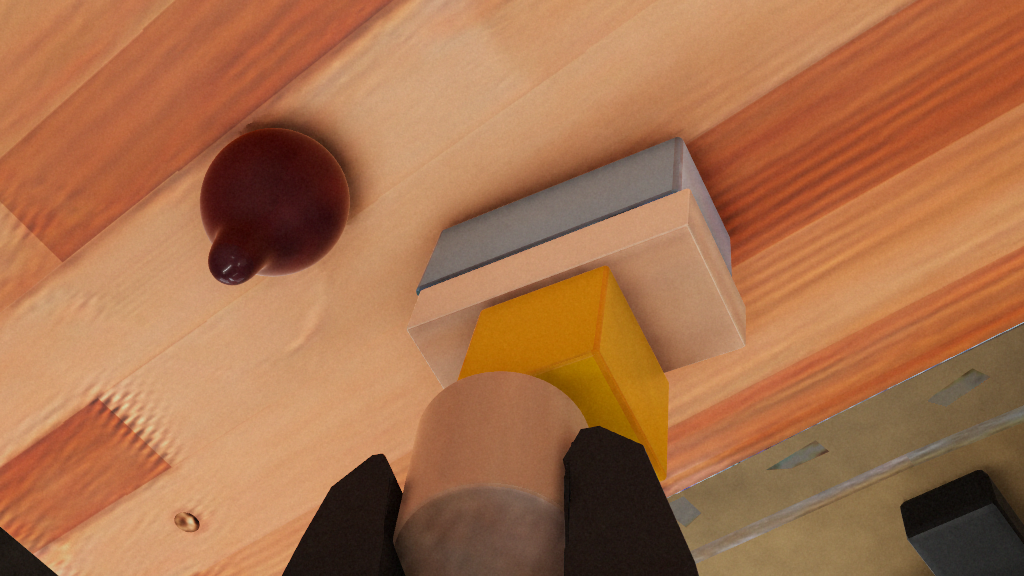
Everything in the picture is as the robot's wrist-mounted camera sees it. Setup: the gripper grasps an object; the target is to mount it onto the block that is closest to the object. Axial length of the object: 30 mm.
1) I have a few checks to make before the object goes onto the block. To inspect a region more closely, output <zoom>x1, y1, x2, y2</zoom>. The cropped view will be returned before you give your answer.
<zoom>190, 56, 710, 576</zoom>
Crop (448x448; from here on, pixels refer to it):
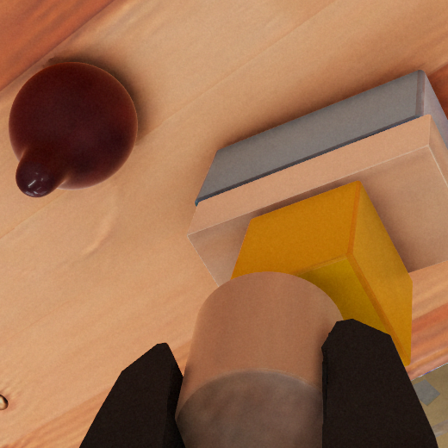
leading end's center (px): [270, 335]
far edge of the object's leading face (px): [259, 394]
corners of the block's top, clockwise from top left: [221, 296], [351, 252], [412, 366], [287, 403]
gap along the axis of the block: 7.0 mm
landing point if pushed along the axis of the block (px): [275, 313]

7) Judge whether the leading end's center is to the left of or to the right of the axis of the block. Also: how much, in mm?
left, 9.0 mm

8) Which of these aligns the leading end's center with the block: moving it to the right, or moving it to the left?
right

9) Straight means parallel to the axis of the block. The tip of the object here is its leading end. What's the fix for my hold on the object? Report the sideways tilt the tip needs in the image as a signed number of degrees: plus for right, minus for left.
5°

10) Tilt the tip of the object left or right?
Right

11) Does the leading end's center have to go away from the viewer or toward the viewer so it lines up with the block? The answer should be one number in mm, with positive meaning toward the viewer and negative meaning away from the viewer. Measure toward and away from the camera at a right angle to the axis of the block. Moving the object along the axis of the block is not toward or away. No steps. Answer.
-2.6

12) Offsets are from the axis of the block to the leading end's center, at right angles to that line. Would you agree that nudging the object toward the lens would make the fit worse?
Yes

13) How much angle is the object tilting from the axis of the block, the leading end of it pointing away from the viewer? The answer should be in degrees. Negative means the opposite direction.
4

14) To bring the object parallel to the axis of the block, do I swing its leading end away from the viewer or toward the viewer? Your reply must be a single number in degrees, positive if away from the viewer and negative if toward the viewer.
-4
